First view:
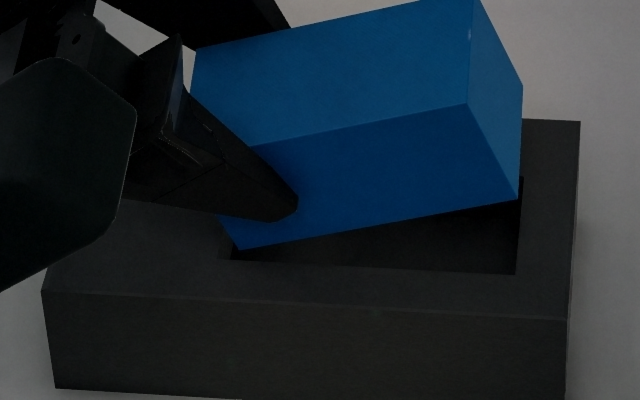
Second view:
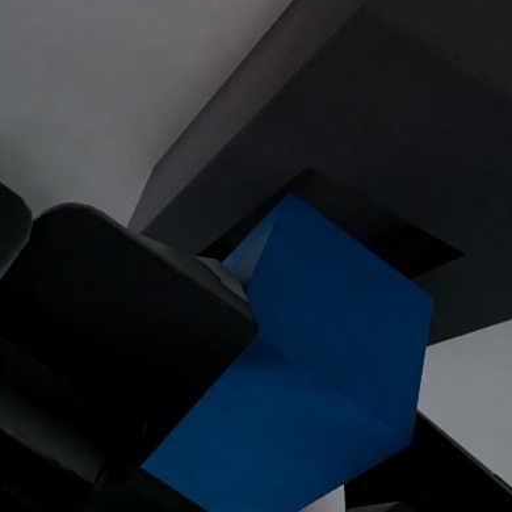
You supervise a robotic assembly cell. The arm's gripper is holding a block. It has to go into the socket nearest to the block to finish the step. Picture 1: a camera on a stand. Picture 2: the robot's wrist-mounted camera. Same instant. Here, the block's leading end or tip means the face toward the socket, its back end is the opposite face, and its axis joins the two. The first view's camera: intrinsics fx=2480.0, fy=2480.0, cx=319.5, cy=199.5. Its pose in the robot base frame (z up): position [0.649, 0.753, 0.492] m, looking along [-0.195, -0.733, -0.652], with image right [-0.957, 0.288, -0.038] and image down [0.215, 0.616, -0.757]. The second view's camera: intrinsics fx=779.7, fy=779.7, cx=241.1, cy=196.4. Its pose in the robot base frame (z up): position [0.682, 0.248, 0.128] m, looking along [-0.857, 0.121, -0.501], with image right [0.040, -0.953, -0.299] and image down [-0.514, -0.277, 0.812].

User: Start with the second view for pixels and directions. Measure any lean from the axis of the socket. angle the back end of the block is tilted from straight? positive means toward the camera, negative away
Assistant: +22°
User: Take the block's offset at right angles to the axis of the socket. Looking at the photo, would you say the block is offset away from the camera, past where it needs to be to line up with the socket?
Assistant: Yes
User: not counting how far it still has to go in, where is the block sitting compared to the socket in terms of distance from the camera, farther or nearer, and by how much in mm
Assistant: farther, 2.0 mm
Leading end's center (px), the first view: (381, 168)
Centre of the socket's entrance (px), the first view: (372, 217)
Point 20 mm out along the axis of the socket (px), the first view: (370, 161)
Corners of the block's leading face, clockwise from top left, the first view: (254, 139), (523, 85), (518, 199), (239, 251)
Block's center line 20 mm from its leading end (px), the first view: (354, 122)
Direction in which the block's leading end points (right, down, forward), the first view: [0.38, 0.61, 0.70]
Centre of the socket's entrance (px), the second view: (297, 266)
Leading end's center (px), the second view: (262, 333)
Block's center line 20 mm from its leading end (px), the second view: (239, 394)
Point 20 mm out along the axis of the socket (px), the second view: (276, 336)
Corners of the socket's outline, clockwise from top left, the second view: (172, 274), (308, 166), (466, 254), (290, 333)
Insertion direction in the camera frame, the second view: [0.30, -0.81, 0.50]
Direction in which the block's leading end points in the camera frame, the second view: [0.29, -0.56, 0.78]
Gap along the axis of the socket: 19.8 mm
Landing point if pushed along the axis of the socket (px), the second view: (284, 265)
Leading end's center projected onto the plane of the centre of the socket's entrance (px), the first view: (382, 223)
